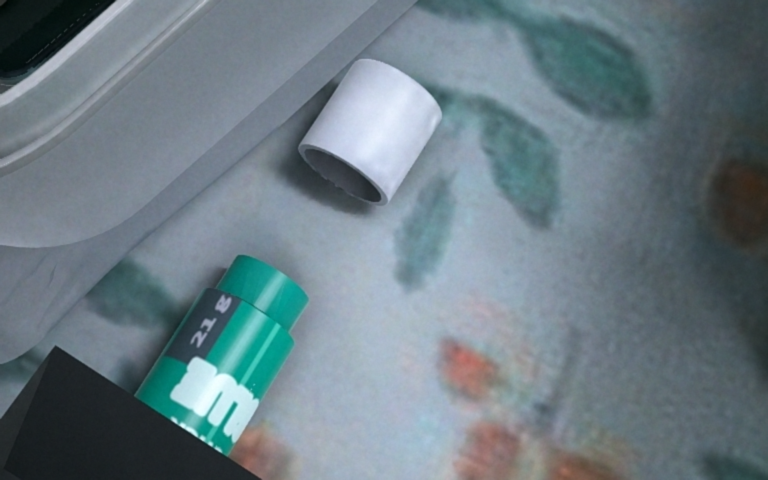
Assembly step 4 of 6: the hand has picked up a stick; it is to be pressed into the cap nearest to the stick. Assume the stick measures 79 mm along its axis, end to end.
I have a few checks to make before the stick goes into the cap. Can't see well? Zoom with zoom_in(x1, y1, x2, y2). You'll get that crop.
zoom_in(50, 20, 480, 450)
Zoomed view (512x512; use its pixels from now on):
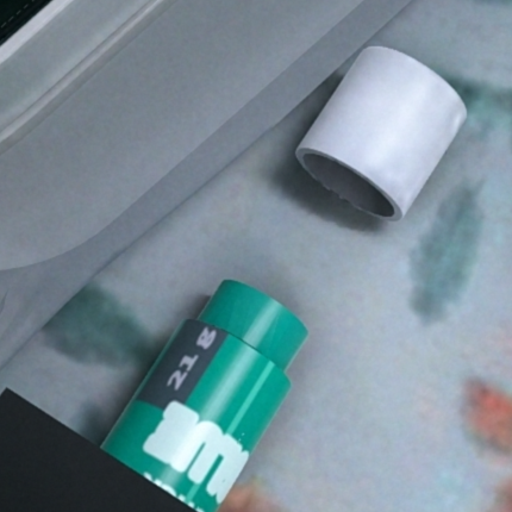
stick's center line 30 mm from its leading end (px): (180, 443)
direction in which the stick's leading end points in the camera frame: [0.49, -0.81, 0.32]
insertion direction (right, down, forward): [0.52, -0.82, 0.23]
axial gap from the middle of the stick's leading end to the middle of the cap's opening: 28.3 mm
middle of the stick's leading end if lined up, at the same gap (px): (268, 308)
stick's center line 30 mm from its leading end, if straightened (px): (177, 443)

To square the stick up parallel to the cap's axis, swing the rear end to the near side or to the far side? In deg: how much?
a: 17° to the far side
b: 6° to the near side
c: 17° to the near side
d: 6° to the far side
d

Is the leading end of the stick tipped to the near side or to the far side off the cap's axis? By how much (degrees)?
far side, 6°

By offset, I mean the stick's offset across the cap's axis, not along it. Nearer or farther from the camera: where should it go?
nearer

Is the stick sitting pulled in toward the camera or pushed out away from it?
Pushed out away from the camera, 3.1 mm.

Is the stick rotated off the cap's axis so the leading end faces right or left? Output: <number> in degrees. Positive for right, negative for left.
-1
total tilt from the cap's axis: 6°
